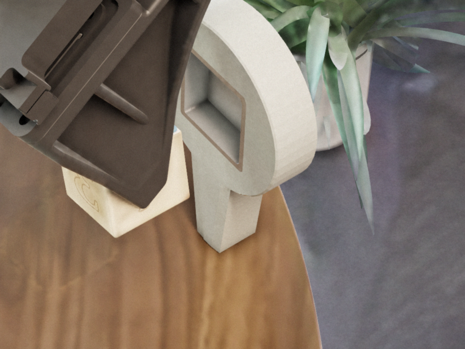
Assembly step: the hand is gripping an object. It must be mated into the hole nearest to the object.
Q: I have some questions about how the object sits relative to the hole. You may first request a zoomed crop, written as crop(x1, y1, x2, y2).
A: crop(30, 0, 270, 240)
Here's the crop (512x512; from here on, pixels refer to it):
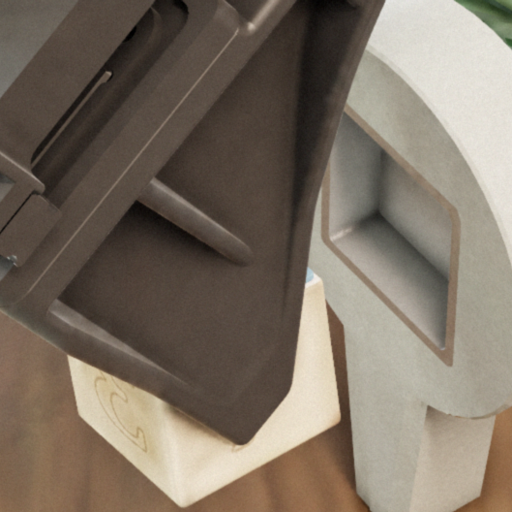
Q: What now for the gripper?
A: Roll the object 10° clockwise, as seen from its tail end. Shift the object 2.3 mm up in the image and 1.9 mm closer to the camera. Then guide it straight in.
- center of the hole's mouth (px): [388, 227]
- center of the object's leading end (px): [278, 303]
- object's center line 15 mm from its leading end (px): [199, 346]
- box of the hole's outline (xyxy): [328, 100, 452, 353]
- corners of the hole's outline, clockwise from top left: [331, 100], [452, 210], [444, 353], [328, 243]
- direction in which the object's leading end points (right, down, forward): [0.79, -0.44, 0.43]
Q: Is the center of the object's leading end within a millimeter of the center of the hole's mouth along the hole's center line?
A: no
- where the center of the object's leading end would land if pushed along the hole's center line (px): [390, 243]
